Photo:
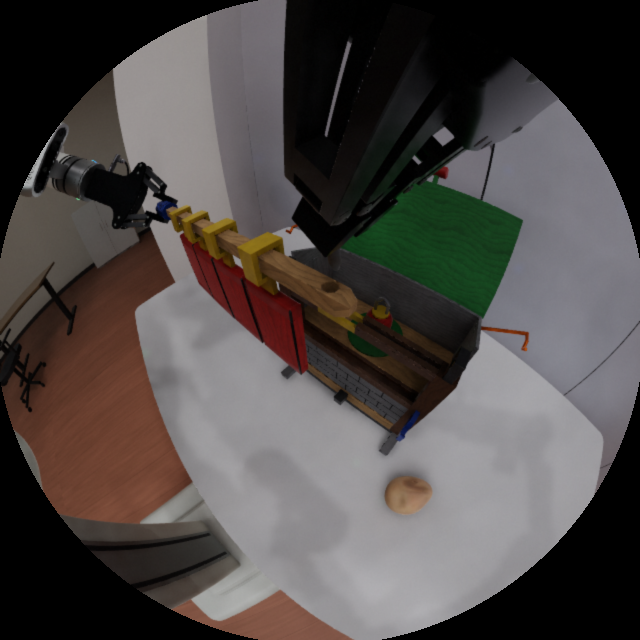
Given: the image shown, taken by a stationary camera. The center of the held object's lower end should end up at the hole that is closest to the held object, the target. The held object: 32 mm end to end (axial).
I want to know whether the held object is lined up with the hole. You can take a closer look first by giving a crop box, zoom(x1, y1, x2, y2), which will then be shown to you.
zoom(280, 230, 380, 330)
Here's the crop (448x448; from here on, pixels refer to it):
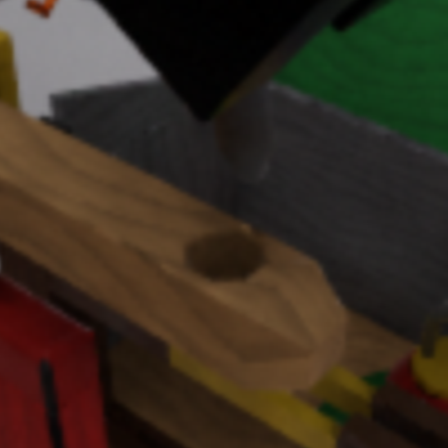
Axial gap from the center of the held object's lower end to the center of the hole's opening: 1 mm

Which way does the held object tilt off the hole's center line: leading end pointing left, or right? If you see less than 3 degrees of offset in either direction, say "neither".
Right
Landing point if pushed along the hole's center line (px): [251, 190]
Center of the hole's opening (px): [224, 254]

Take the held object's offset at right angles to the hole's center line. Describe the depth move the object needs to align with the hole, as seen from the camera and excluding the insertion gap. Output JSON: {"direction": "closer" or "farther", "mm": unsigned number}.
{"direction": "closer", "mm": 9}

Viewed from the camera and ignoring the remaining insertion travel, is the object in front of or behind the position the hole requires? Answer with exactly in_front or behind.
behind
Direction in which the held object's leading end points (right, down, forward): [0.17, 0.71, 0.69]
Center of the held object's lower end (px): [252, 178]
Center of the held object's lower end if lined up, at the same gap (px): [224, 242]
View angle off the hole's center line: 51 degrees
